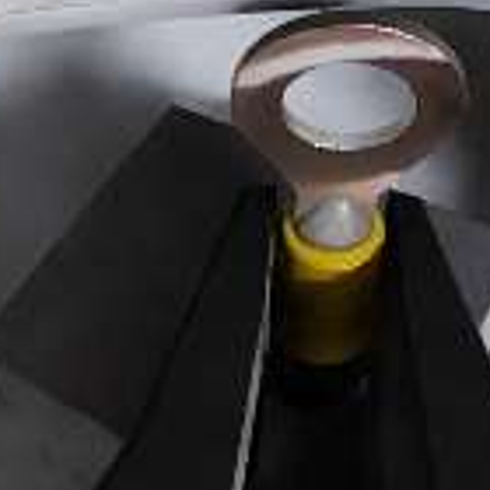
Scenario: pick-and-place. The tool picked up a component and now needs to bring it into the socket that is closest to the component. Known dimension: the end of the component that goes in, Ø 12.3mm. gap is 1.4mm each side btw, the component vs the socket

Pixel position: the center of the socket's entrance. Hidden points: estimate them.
(308, 352)

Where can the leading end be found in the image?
(321, 313)

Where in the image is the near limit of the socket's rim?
(311, 408)

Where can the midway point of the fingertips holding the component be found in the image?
(328, 223)

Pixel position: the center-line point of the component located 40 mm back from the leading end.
(353, 65)

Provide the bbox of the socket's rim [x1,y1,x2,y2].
[247, 300, 369, 408]

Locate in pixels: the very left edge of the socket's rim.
(246, 356)

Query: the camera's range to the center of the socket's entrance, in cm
10.4 cm

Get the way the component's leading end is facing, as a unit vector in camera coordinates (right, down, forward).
[-0.08, 0.50, 0.86]

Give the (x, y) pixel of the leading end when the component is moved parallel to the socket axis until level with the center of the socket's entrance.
(323, 365)

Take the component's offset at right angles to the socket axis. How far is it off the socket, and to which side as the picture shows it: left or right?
2 mm to the right

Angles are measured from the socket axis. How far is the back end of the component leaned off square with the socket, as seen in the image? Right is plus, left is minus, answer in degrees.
4°

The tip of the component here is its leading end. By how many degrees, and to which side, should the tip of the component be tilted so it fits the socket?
4° to the right

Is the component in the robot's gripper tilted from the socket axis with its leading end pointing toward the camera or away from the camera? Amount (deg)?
Away, 6 deg

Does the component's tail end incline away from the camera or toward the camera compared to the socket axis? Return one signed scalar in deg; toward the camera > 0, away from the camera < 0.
6

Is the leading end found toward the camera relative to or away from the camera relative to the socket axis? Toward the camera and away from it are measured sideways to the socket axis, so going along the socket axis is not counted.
Toward

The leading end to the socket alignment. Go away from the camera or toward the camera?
Away
